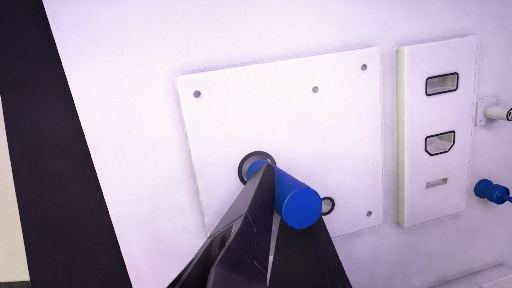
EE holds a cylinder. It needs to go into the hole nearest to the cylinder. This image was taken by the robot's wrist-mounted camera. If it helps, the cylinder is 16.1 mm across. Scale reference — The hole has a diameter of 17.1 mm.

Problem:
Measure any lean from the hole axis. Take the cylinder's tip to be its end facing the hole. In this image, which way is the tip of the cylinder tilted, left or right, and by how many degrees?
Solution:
Left, 4 degrees

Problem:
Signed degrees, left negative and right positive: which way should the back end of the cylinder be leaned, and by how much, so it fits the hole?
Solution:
-4°

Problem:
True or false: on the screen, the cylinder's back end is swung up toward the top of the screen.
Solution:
True

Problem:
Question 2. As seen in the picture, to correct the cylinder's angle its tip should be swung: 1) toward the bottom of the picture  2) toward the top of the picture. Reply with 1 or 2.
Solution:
2

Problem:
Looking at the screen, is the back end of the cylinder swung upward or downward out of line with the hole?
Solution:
upward
